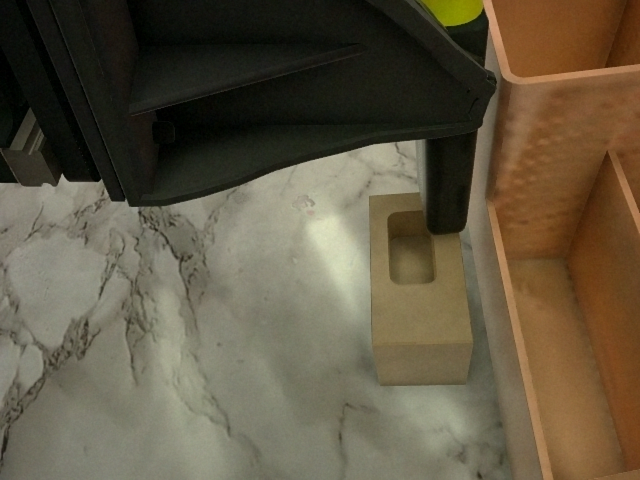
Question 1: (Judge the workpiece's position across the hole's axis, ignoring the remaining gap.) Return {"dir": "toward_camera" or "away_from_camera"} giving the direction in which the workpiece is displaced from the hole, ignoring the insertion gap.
{"dir": "away_from_camera"}
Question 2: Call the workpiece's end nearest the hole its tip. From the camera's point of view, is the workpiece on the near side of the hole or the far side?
The far side.
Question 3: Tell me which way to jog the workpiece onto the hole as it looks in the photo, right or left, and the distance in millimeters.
Left, 9 millimeters
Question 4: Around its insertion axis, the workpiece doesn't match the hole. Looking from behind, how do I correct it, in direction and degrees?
Clockwise by 5°
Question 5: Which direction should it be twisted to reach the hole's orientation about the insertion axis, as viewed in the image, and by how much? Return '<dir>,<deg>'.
clockwise,5
